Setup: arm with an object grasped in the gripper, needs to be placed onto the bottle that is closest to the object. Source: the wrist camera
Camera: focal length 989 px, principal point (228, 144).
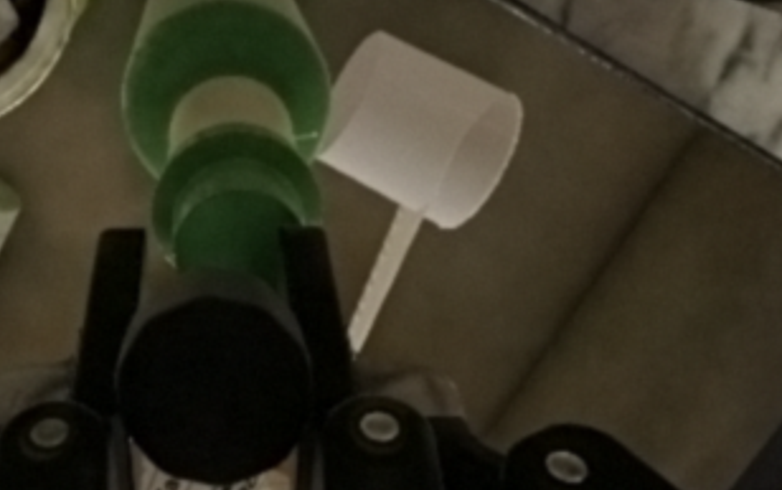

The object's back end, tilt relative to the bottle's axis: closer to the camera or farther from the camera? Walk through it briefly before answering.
If it were straight, the object would be seen about 30° from end-on
It's seen about 19° from end-on
Its back end leans 30 - 19 = 11° closer to the camera, so its leading end points farther from the camera
=> closer
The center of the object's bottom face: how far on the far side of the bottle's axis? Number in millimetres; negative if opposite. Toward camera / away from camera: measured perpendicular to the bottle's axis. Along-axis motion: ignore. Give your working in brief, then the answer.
Leading end at (213, 351), bottle at (240, 253)
Gap along the axis ≈ 23.4 mm
Pushed straight on, it lands at (212, 271)
Its miss has a component of 17.3 px farther from the camera
Scale that way ≈ 6.15 px/mm
Offset = 17.3 / 6.15 = 2.8 mm
=> 2.8
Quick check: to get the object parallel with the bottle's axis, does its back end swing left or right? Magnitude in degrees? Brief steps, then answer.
Leading end at (213, 351)
10 mm back along its center line: (213, 380)
If it were straight, that would be at (214, 395)
The difference has a component of 0.2 px left
At about 8.57 px/mm, that's 0.2 / 8.57 = 0.0 mm
Its back end leans asin(0.0 / 10) = 0° that way
=> 0 deg
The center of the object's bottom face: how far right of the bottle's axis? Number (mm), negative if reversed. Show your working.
Leading end at (213, 351), bottle at (240, 253)
Gap along the axis ≈ 23.4 mm
Pushed straight on, it lands at (212, 271)
Its miss has a component of 29.4 px left
Scale that way ≈ 6.73 px/mm
Offset = 29.4 / 6.73 = 4.4 mm
=> -4.4
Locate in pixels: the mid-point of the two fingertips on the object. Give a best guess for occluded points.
(212, 277)
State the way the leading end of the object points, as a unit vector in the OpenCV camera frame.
[-0.01, -0.13, 0.99]
